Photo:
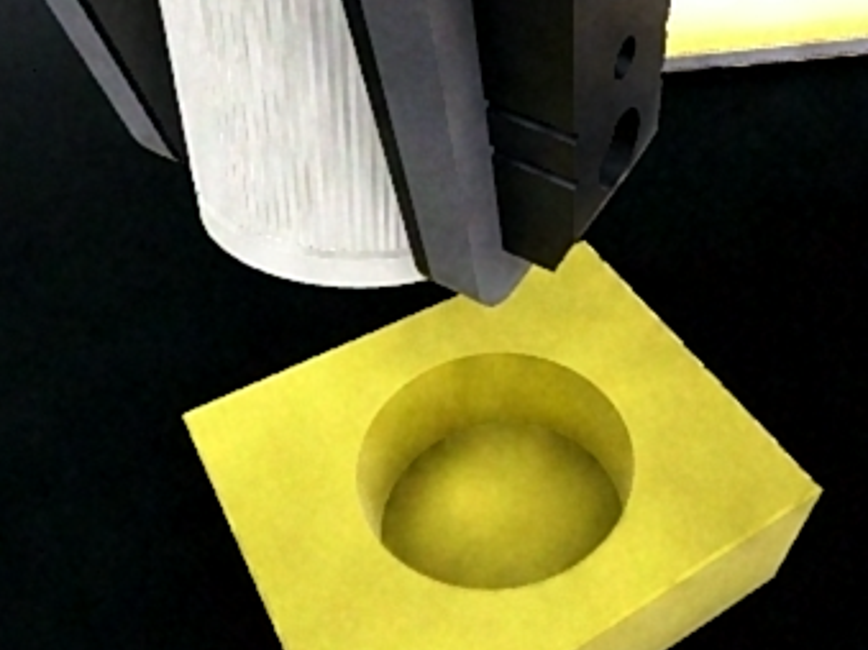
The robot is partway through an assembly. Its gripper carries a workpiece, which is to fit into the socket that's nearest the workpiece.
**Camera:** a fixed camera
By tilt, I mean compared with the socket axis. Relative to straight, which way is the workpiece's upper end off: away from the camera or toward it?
Its upper end is off away from the camera.
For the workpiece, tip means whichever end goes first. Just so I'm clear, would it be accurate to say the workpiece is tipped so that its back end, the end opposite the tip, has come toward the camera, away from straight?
No
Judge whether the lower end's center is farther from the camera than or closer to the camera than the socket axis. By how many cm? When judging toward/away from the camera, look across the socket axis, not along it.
farther, 1.90 cm
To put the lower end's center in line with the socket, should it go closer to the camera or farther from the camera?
closer
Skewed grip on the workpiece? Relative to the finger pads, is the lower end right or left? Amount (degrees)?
right, 0.2°
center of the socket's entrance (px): [496, 458]
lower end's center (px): [357, 205]
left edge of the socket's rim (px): [356, 486]
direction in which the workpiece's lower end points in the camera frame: [-0.15, 0.73, 0.66]
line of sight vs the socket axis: 32.1°
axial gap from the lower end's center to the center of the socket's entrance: 2.24 cm
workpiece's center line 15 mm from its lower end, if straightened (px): [322, 68]
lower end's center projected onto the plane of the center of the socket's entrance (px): [392, 347]
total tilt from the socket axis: 13.2°
